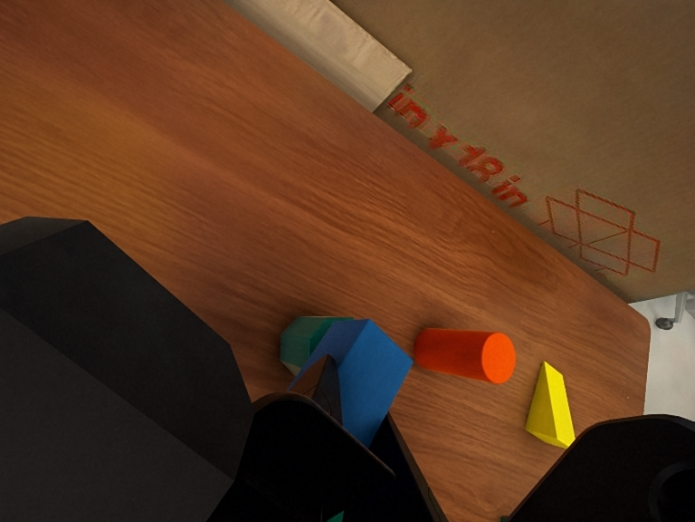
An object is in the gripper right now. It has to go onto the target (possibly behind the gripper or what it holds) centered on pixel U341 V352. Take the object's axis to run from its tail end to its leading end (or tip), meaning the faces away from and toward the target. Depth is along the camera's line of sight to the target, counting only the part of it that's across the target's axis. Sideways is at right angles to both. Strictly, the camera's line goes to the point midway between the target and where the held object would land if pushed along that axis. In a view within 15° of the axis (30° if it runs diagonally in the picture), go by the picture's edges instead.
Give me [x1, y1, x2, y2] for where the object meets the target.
[200, 282, 440, 522]
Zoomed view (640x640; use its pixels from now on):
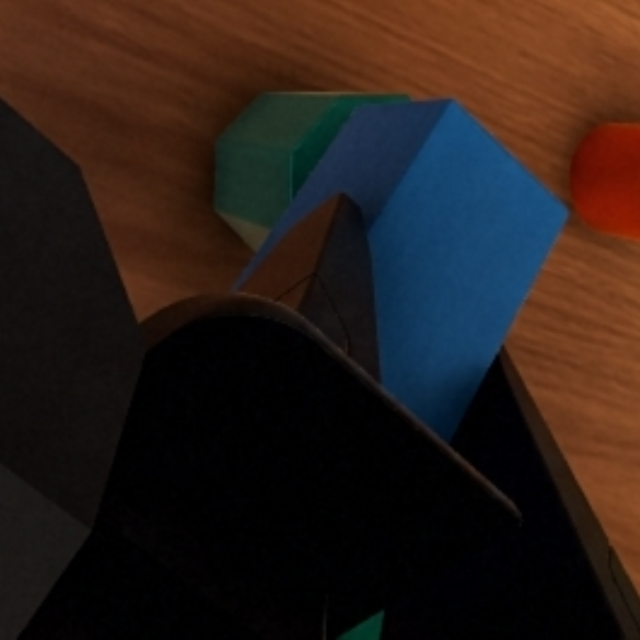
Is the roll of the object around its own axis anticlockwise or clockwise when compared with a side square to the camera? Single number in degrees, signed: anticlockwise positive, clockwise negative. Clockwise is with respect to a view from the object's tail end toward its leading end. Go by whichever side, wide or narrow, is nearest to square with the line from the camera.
-21
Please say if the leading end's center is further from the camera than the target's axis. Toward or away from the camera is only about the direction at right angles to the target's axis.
no
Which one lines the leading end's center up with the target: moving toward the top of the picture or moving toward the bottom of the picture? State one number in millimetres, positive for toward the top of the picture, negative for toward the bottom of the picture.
21.0
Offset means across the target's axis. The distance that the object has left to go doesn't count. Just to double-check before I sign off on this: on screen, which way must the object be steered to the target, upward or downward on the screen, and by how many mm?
Upward, 21.0 mm
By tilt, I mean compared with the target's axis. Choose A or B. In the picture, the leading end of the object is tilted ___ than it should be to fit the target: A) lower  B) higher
A
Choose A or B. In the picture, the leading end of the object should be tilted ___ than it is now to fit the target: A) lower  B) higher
B
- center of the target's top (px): [376, 189]
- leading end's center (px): [317, 302]
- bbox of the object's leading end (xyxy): [135, 103, 463, 528]
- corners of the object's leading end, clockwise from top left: [357, 103], [463, 202], [273, 528], [135, 427]
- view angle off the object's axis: 28°
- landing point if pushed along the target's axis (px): [276, 284]
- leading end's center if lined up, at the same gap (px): [423, 199]
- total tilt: 4°
